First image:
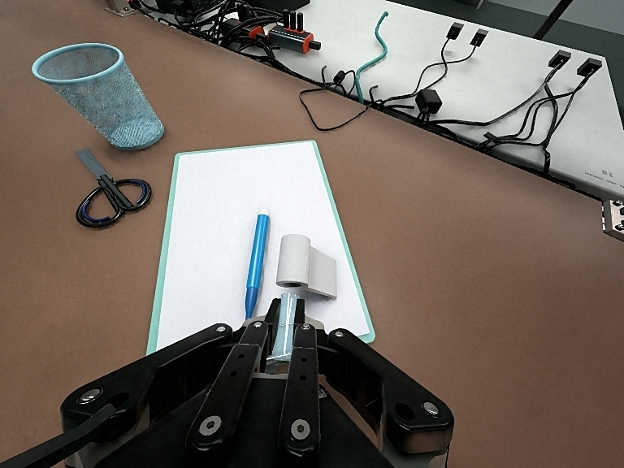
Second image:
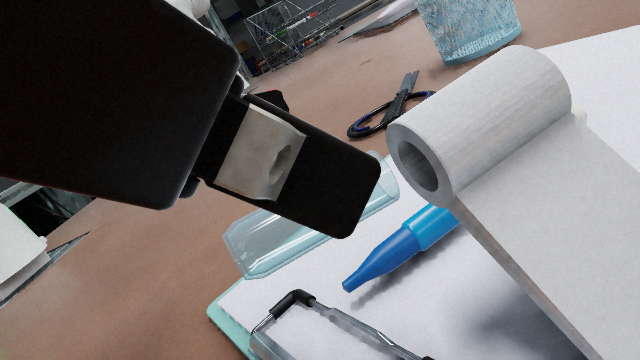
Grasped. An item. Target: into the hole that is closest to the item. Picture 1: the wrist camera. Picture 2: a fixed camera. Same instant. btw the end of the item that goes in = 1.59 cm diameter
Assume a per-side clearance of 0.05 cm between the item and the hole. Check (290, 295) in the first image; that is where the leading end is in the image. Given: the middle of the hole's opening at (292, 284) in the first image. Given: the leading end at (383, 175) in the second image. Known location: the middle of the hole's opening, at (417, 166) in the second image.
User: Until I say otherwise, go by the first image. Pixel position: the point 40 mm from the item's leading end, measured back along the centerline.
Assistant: (284, 352)

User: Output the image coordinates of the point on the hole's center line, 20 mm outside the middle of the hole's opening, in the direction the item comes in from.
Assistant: (290, 309)

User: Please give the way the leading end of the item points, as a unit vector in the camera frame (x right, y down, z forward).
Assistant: [0.06, -0.84, 0.54]

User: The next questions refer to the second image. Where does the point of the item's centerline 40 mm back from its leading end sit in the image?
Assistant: (251, 248)

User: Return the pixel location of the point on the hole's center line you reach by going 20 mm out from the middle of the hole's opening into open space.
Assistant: (359, 206)

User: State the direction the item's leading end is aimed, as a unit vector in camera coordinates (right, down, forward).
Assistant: [0.86, -0.46, 0.20]

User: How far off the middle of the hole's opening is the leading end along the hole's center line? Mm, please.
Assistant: 10 mm

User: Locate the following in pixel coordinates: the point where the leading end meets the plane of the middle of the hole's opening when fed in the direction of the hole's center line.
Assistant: (411, 156)

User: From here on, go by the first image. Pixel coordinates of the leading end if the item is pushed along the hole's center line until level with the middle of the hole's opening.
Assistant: (291, 284)

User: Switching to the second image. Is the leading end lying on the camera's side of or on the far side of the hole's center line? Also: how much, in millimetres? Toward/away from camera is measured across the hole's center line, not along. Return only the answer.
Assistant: camera's side, 1 mm

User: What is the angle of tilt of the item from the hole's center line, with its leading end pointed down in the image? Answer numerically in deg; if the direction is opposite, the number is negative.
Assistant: +5

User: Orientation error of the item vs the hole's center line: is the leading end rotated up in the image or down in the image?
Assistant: down

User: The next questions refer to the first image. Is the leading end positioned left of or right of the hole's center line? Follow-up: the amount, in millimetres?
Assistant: left, 1 mm

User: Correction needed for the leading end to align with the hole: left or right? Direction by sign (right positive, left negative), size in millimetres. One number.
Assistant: +1
